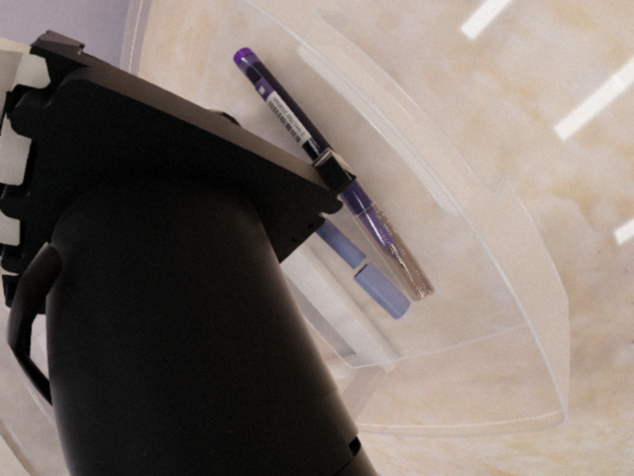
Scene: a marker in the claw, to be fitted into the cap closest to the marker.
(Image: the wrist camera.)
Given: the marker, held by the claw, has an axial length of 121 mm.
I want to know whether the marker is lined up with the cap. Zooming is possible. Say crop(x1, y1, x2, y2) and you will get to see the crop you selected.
crop(300, 200, 400, 300)
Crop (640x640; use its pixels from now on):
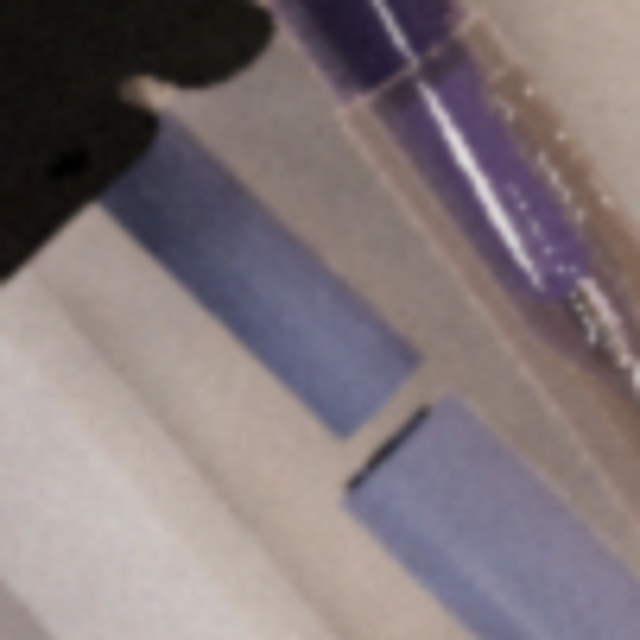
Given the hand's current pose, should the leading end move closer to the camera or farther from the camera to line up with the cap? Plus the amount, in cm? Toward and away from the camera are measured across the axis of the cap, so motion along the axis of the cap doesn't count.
Unclear from this view: probably between 1.2 cm closer and 1.5 cm farther. A closer look or another angle would help.
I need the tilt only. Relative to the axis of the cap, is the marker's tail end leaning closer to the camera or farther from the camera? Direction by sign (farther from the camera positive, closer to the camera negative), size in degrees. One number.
0
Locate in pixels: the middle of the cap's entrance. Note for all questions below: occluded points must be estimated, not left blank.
[387, 448]
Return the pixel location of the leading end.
[384, 399]
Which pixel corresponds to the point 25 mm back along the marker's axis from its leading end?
[147, 170]
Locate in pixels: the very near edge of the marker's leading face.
[387, 402]
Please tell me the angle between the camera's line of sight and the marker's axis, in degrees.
86°
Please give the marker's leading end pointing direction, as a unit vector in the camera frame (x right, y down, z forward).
[0.71, 0.69, -0.10]
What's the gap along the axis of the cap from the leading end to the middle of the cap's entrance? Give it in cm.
0.3 cm
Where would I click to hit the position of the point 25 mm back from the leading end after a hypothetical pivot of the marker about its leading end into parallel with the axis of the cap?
[148, 169]
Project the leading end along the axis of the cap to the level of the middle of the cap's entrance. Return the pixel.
[411, 426]
